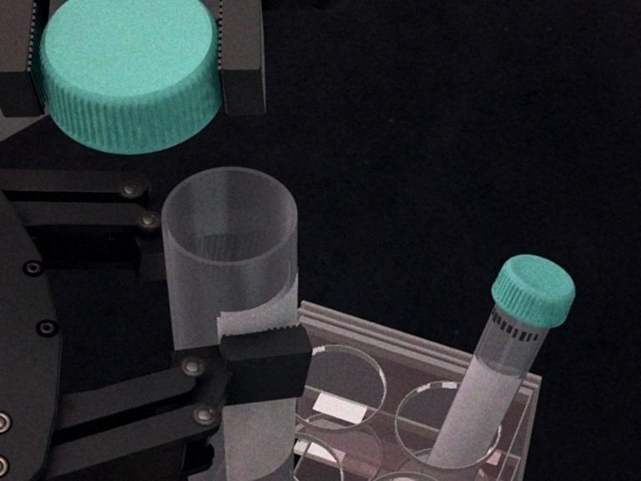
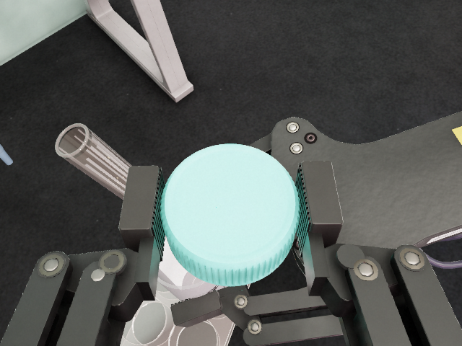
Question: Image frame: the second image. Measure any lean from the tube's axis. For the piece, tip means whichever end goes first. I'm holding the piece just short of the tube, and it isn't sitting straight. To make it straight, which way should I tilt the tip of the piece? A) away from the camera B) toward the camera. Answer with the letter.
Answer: A
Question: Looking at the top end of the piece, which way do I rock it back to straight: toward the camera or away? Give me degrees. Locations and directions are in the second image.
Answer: Toward the camera, 3°
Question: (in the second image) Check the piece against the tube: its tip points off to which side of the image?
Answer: Left
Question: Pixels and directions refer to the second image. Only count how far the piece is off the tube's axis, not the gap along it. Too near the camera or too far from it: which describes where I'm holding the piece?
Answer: Too near the camera.
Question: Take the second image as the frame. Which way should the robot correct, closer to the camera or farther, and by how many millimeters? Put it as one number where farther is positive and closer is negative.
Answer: +6.7 mm
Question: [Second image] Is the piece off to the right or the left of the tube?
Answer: It's off to the right.
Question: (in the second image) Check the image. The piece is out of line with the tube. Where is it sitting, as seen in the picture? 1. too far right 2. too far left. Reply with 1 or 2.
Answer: 1
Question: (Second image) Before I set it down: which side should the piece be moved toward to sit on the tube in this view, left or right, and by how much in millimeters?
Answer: Left, 15.3 millimeters
